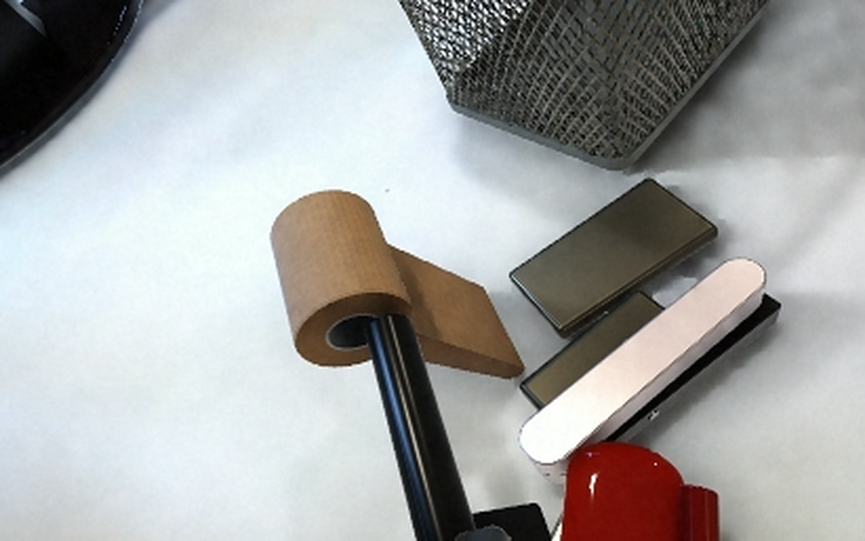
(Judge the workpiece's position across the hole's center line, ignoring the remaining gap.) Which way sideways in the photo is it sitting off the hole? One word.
right
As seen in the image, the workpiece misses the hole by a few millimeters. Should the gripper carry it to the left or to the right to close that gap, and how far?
To the left, 6.1 mm
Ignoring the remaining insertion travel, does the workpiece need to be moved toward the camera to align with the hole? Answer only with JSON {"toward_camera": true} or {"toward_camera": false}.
{"toward_camera": false}
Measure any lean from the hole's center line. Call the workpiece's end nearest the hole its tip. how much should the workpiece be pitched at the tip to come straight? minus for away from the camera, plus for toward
-4°
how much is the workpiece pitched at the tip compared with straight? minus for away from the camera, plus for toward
+4°
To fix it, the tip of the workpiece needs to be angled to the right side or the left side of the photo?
It needs to be angled to the left side.
